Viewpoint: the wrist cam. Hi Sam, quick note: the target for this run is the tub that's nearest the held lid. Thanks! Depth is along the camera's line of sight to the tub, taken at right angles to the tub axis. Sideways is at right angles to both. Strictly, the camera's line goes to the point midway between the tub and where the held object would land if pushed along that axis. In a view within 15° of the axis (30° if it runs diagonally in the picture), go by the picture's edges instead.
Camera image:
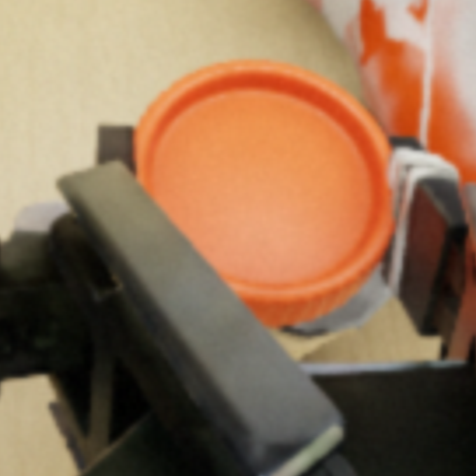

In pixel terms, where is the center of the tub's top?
(307, 230)
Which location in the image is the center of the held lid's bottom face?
(257, 198)
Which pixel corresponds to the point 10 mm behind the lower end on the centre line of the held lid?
(267, 171)
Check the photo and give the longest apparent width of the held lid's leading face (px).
273 px
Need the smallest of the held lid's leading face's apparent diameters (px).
238 px
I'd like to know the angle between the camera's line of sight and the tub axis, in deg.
23°
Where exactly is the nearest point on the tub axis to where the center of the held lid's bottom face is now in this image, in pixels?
(326, 199)
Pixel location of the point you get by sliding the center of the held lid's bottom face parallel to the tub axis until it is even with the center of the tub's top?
(244, 229)
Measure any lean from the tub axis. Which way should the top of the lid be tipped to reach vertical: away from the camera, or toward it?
toward
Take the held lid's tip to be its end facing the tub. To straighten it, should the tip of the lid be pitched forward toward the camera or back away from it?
The tip should be pitched back away from the camera.
